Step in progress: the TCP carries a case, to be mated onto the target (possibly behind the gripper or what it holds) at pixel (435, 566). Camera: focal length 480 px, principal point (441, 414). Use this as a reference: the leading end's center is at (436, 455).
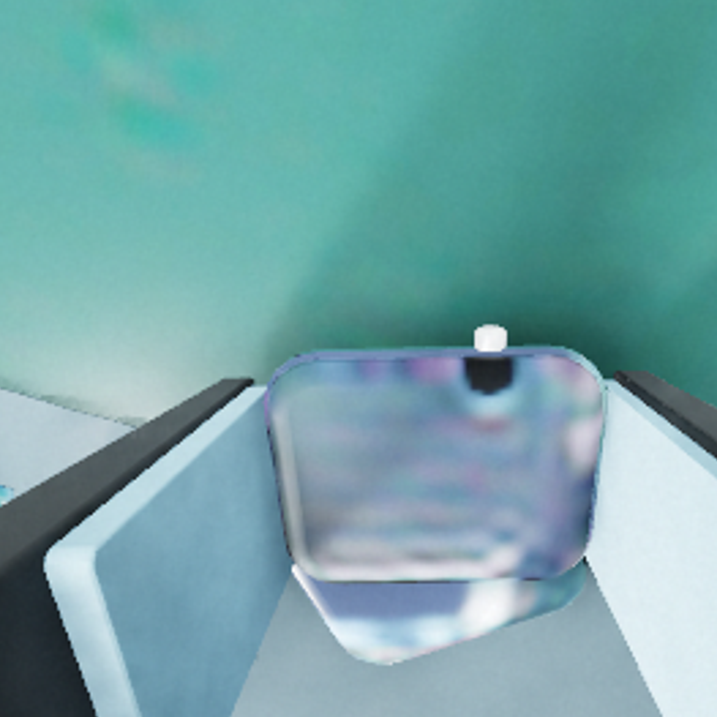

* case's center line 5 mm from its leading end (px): (437, 471)
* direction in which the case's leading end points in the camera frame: [-0.01, -0.36, 0.93]
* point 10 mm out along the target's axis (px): (435, 612)
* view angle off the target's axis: 41 degrees
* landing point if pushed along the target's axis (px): (436, 448)
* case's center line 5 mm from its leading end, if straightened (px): (437, 472)
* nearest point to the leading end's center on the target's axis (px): (435, 575)

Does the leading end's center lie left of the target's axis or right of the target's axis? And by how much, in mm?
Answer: 0.5 mm right

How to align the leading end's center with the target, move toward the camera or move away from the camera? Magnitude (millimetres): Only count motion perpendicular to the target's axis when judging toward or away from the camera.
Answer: 22.2 mm away

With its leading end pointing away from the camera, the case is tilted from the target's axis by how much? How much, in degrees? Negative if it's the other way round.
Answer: 2

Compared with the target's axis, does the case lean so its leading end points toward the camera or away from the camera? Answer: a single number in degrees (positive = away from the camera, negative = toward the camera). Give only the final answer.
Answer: 2

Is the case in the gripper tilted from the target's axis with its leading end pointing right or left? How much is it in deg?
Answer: 0 degrees
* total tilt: 2 degrees
